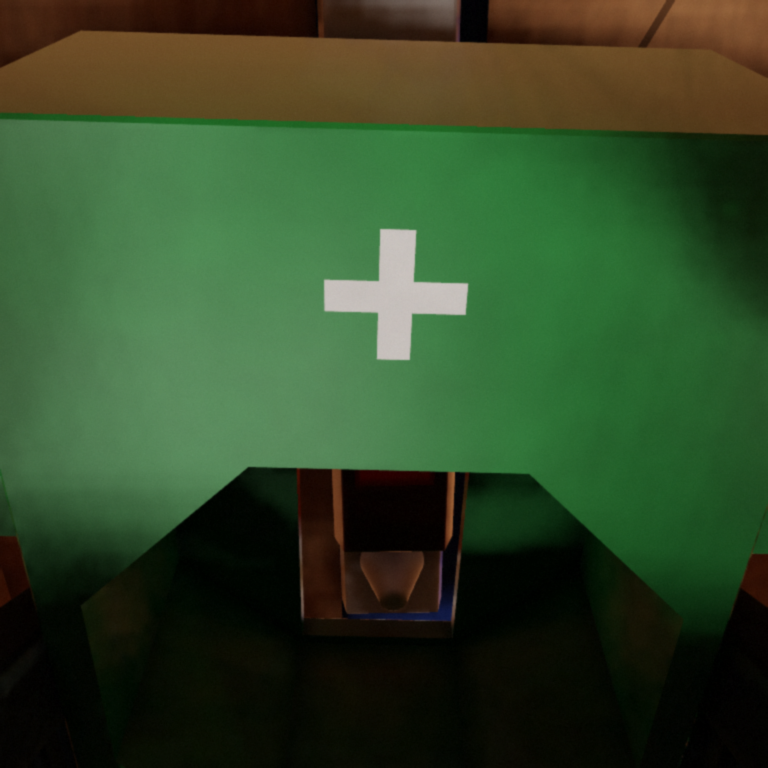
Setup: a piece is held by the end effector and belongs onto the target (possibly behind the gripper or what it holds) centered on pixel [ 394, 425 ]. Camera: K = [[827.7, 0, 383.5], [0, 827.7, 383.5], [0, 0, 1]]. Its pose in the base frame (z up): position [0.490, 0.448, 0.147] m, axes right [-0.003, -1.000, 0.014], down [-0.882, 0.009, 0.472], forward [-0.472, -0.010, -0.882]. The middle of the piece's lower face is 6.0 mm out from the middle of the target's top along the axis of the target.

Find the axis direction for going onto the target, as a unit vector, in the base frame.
[0.00, 0.00, -1.00]
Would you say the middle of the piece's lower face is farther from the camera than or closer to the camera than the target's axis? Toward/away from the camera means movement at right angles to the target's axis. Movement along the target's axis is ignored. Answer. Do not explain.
farther
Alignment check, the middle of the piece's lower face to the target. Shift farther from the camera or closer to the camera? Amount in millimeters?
closer, 3.7 mm
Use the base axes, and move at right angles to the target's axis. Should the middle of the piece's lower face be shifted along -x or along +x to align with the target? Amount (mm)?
+x, 3.7 mm
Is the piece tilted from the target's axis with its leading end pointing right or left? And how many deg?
right, 1°
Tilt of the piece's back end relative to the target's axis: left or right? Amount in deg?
left, 1°
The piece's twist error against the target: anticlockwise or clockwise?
The twist error is clockwise.
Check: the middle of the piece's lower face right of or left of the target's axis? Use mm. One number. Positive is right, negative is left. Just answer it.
-1.8
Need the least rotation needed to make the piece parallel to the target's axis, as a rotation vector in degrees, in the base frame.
[1, 3, 0]
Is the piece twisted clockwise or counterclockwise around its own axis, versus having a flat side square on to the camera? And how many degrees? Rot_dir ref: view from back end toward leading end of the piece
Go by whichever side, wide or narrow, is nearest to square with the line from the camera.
clockwise, 1°
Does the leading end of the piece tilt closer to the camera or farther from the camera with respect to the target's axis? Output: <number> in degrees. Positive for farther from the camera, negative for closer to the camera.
-3
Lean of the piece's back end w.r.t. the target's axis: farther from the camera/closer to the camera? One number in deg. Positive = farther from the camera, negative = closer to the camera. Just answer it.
3
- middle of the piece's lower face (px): (382, 476)
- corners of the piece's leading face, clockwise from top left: (78, 29), (712, 49), (561, 741), (184, 733)
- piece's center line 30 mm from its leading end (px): (380, 677)
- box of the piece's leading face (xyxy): [78, 29, 712, 741]
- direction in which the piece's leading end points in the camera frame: [0.00, -0.51, 0.86]
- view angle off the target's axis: 31°
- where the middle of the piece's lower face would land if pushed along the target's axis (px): (381, 450)
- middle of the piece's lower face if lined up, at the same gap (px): (395, 451)
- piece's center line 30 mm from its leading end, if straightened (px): (386, 666)
